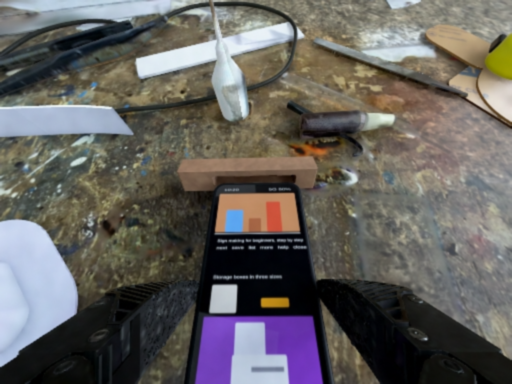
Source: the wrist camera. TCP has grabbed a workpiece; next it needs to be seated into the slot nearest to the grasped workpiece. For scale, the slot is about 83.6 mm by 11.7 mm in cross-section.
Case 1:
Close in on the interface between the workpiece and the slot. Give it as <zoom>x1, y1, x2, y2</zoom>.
<zoom>80, 104, 360, 384</zoom>
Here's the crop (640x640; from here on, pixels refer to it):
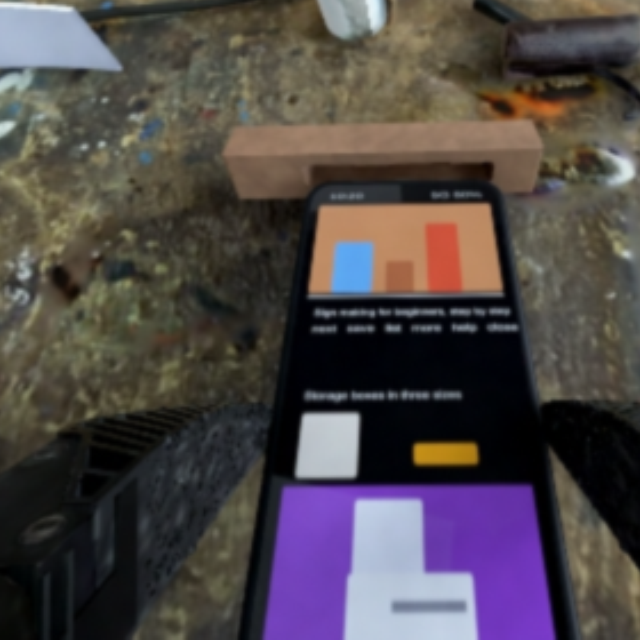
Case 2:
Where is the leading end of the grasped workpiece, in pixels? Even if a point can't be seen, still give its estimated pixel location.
(404, 185)
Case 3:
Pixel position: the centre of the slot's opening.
(398, 173)
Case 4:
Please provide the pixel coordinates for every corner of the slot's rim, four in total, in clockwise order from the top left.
(301, 165), (495, 161), (491, 181), (306, 186)
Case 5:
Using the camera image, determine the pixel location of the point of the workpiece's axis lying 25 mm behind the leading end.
(404, 235)
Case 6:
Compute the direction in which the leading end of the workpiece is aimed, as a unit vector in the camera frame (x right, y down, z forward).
[0.00, -0.82, 0.57]
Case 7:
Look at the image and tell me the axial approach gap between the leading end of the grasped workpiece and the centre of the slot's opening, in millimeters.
7.2 mm
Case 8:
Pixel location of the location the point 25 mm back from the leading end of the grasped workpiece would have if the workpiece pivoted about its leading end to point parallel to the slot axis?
(405, 227)
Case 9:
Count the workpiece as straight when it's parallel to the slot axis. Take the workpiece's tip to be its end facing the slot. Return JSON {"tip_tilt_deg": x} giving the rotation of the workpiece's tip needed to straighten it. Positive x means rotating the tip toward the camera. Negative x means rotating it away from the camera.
{"tip_tilt_deg": -13}
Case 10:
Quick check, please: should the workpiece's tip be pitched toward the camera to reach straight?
No
